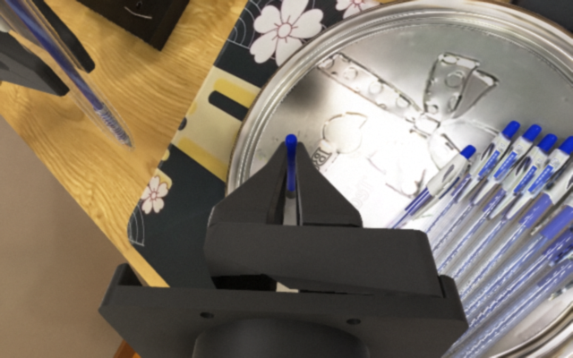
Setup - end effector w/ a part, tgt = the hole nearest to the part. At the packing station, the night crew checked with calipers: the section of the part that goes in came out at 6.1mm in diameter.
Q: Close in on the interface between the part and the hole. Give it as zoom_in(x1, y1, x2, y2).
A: zoom_in(230, 120, 330, 220)
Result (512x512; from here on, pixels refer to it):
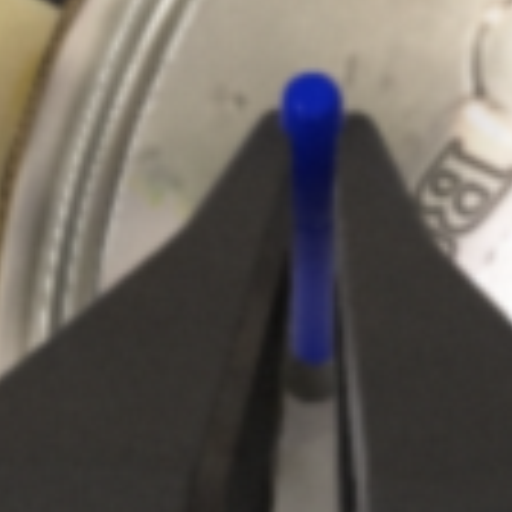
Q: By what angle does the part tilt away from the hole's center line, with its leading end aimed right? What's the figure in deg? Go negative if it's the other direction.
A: 6
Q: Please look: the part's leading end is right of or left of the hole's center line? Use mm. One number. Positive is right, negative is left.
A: -0.5
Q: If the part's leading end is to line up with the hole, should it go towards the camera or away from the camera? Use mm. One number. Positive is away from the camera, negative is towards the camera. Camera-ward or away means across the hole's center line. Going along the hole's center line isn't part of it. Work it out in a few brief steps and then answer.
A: Leading end at [316, 343], hole at [311, 379]
Gap along the axis ≈ 5.4 mm
Pushed straight in, it lands at [310, 366]
Its miss has a component of 12.3 px away from the camera
Scale that way ≈ 6.56 px/mm
Offset = 12.3 / 6.56 = 1.9 mm
Answer: -1.9
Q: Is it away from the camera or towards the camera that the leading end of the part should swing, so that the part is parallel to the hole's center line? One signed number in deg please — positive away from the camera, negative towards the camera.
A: -10
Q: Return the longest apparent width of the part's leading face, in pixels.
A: 49 px
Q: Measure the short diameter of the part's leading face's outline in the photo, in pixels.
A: 44 px
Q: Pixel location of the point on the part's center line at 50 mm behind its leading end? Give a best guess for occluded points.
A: [312, 125]
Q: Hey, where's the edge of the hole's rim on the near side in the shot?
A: [306, 403]
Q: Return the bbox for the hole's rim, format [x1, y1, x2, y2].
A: [283, 356, 339, 403]
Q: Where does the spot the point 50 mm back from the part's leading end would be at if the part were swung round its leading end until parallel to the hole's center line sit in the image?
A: [380, 67]
